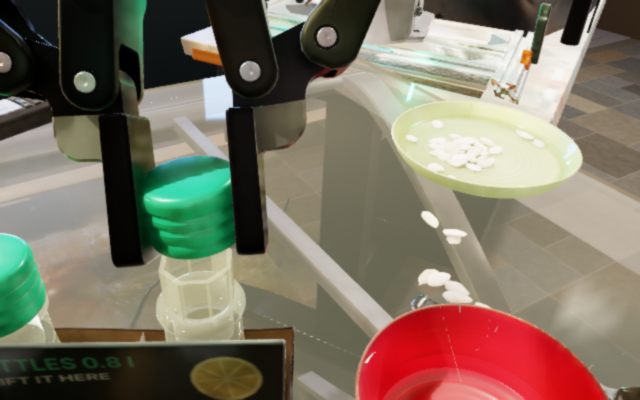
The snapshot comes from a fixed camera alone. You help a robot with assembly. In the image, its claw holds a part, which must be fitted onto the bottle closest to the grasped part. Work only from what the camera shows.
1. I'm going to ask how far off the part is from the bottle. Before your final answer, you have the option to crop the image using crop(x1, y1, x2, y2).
crop(140, 150, 310, 320)
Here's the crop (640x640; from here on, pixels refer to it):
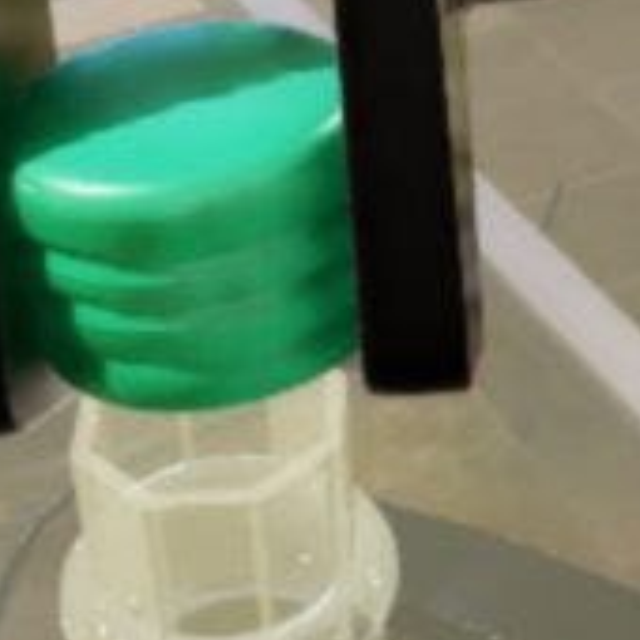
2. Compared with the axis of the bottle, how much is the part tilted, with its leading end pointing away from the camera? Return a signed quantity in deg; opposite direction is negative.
-4
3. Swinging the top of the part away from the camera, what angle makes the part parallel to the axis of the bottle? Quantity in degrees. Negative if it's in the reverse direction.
-4
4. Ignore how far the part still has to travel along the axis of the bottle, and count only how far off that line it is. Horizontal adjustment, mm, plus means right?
-1.7 mm
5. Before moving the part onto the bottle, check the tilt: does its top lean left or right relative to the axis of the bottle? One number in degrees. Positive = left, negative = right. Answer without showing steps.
5
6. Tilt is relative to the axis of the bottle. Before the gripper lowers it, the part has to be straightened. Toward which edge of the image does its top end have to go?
Right
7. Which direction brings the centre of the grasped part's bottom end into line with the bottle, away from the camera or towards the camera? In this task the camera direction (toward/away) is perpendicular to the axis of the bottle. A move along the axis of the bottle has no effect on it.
Towards
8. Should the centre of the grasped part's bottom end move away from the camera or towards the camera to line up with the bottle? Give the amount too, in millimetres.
Towards, 3.3 mm
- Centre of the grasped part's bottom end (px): [224, 309]
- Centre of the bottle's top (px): [211, 414]
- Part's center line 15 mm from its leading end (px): [185, 129]
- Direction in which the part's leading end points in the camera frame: [0.06, 0.85, 0.52]
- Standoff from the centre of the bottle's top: 6.8 mm
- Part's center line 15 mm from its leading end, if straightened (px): [204, 133]
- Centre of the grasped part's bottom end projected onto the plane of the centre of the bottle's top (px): [232, 382]
